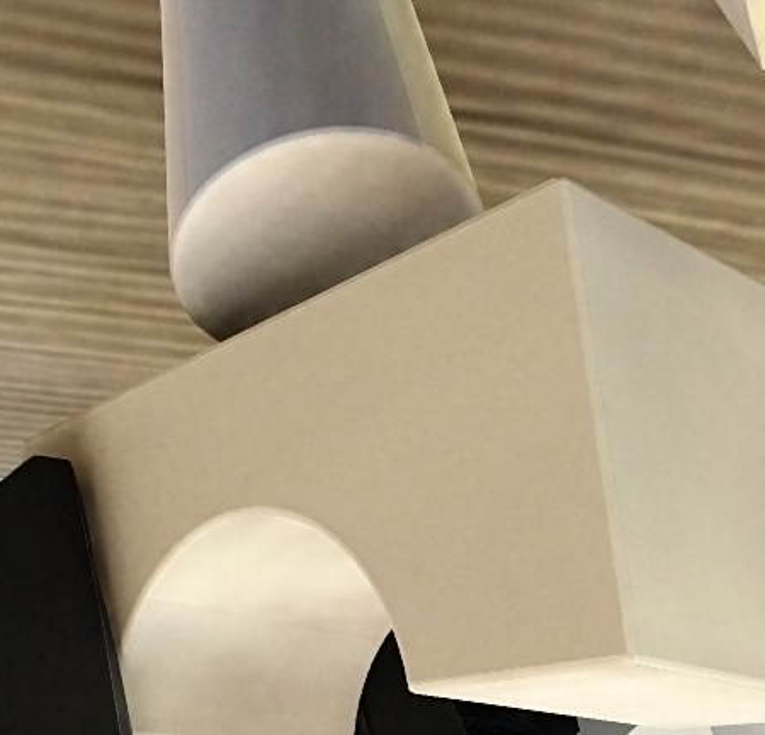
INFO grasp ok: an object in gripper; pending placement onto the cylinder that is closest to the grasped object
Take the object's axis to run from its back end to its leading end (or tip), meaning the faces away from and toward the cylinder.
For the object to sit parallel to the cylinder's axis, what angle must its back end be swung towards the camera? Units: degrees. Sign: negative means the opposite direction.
21
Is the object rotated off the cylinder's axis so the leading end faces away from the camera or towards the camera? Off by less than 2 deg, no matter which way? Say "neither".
towards
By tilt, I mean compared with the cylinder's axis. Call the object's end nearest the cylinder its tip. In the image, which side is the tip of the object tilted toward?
Right
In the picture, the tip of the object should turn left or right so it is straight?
left
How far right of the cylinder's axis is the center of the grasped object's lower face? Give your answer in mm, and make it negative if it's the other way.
0
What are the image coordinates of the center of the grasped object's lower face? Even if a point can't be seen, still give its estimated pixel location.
(351, 381)
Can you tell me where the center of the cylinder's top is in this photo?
(327, 263)
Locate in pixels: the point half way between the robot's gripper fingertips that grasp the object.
(130, 523)
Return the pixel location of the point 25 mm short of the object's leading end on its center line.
(371, 677)
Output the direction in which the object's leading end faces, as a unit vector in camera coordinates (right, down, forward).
[0.01, -0.92, 0.39]
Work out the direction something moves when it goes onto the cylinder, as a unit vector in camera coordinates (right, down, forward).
[0.01, -0.71, 0.70]
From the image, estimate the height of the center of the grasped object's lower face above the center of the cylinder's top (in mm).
15 mm
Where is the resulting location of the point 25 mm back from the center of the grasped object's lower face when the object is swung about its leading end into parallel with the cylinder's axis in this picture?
(397, 632)
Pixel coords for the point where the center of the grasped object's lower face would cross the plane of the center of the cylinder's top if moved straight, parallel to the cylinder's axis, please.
(330, 268)
